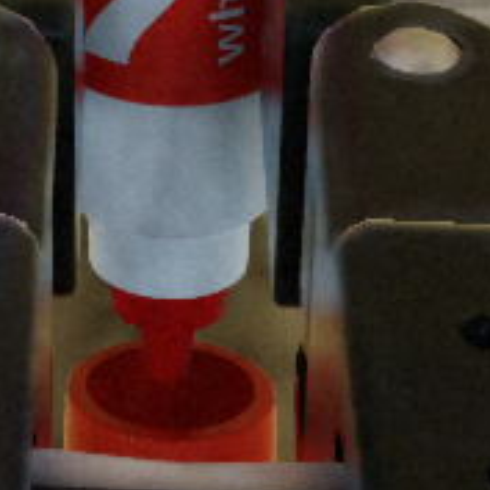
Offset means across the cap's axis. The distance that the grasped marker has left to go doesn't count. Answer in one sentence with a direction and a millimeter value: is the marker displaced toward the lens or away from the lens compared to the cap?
It is displaced 1.6 mm away from the lens.
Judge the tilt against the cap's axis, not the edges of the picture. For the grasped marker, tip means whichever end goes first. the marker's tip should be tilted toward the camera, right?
yes
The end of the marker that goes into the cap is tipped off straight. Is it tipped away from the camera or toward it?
away
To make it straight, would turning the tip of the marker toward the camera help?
Yes
